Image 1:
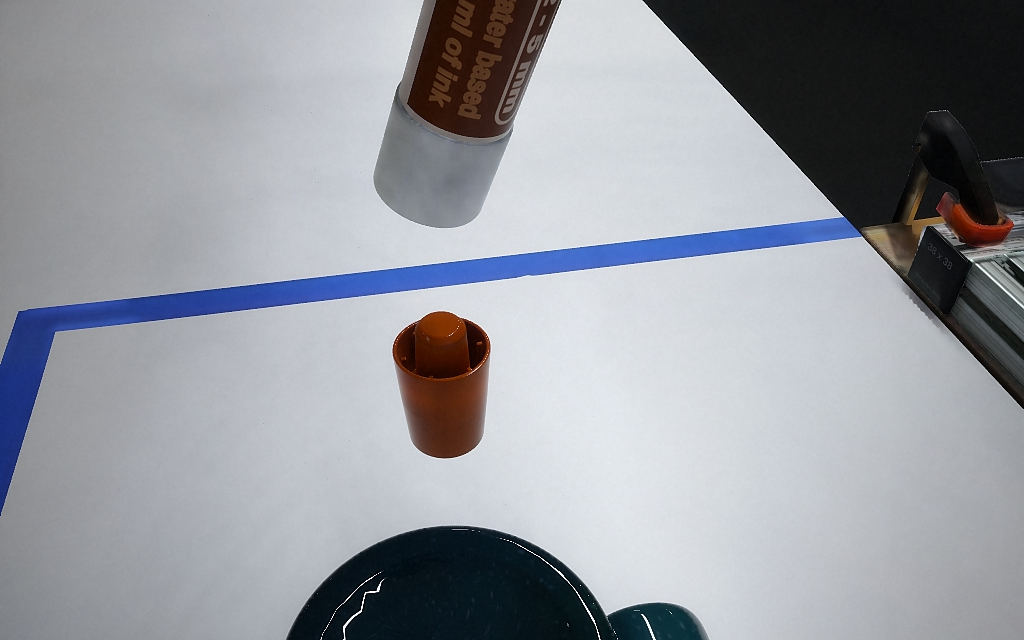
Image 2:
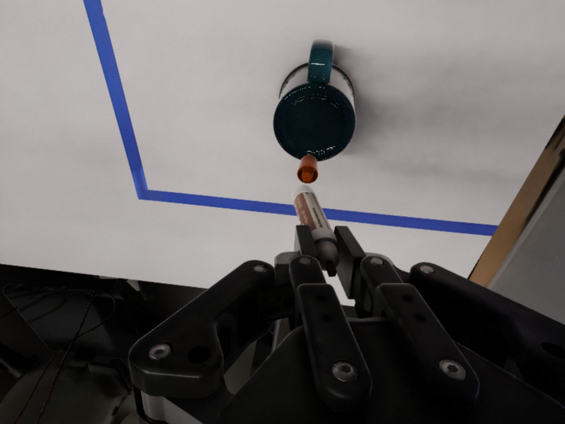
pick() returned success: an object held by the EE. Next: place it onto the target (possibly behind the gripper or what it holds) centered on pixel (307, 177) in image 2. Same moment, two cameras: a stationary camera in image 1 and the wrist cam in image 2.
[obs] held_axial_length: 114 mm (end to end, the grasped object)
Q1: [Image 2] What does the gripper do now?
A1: Swing the object's back end 9° left and 17° to the far side, pivoting on its leading end. Shift the object 1.8 mm right. Then slide it straight on.
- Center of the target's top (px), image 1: [440, 323]
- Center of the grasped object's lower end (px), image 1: [428, 190]
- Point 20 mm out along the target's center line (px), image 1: [434, 231]
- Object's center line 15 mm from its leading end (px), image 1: [454, 112]
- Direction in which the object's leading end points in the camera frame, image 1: [-0.32, 0.66, 0.68]
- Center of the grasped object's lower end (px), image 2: [303, 195]
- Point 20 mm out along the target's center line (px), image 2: [305, 190]
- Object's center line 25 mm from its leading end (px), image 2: [307, 206]
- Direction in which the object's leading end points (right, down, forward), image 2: [-0.06, -0.36, 0.93]
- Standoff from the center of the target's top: 26.7 mm
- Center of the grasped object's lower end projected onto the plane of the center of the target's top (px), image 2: [305, 178]
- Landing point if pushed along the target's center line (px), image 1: [436, 317]
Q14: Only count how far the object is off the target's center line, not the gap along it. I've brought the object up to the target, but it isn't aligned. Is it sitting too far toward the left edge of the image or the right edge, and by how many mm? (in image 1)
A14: The left edge, 0.6 mm
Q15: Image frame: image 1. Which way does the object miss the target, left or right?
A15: left
